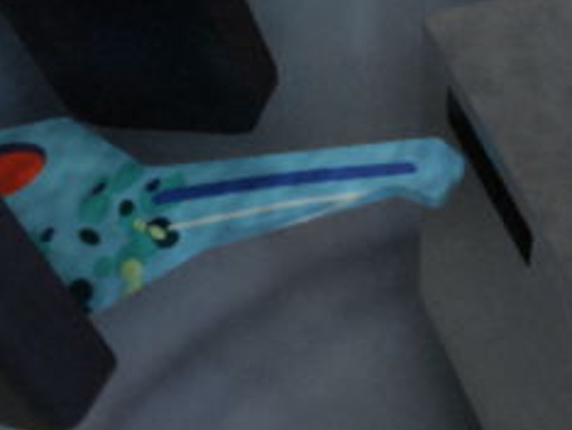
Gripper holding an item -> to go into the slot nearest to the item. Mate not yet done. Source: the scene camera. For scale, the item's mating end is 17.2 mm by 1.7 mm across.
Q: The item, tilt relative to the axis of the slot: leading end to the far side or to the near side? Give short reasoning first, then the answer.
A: If it were straight, the item would be seen about 74° from end-on
It's seen about 77° from end-on
Its tail end leans 77 - 74 = 3° to the far side, so its leading end points to the near side
Answer: Near side
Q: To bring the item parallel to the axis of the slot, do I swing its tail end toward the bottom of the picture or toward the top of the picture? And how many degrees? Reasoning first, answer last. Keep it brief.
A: Leading end at [463, 161]
30 mm back along its center line: [141, 214]
If it were straight, that would be at [149, 249]
The difference has a component of 36.2 px toward the top of the picture
At about 11.25 px/mm, that's 36.2 / 11.25 = 3.2 mm
Its tail end leans asin(3.2 / 30) = 6° that way, so its leading end points toward the bottom of the picture
Answer: 6° down
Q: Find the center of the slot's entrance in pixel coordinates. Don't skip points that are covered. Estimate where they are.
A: [486, 172]
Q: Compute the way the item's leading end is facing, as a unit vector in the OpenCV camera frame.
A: [0.95, -0.17, 0.25]
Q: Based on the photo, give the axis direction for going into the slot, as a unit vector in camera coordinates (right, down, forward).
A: [0.91, -0.27, 0.30]
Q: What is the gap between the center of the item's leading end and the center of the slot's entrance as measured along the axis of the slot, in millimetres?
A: 1.4
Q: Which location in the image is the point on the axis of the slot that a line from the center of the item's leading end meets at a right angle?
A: [473, 176]
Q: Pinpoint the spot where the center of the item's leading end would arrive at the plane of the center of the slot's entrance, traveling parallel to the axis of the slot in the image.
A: [477, 157]
